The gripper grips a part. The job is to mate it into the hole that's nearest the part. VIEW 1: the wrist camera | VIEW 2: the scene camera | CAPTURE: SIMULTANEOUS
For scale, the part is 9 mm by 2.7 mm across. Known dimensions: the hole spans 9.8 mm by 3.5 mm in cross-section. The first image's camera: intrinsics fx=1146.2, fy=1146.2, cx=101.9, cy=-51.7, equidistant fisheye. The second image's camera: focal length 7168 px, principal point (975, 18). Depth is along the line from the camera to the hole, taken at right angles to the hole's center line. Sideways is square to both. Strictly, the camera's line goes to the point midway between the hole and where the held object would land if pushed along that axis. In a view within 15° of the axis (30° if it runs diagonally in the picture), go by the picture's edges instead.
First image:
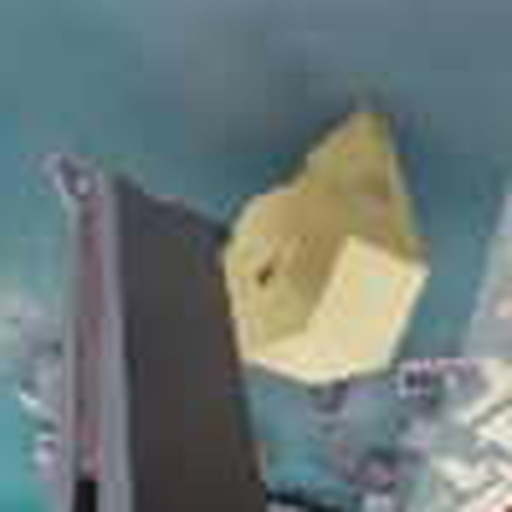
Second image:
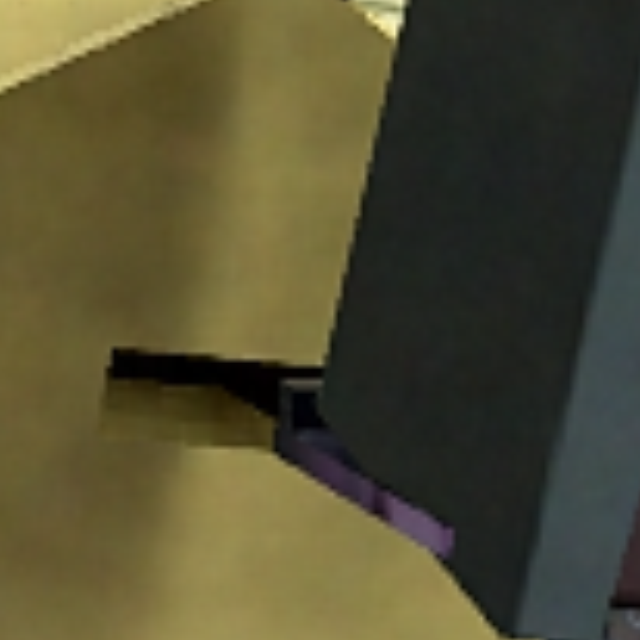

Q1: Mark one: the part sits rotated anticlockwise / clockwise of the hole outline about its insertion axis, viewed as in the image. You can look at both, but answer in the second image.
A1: anticlockwise
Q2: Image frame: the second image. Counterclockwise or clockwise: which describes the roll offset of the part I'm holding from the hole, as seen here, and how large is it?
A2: Counterclockwise, 4.5°.
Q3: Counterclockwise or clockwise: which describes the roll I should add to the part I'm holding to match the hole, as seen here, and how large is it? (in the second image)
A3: Clockwise, 4.5°.
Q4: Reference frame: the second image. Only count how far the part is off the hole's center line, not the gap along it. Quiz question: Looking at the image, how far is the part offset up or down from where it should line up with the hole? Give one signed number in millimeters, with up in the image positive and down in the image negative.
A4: +3 mm
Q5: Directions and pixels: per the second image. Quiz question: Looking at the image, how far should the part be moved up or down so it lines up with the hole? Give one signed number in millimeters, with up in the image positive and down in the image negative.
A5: -3 mm
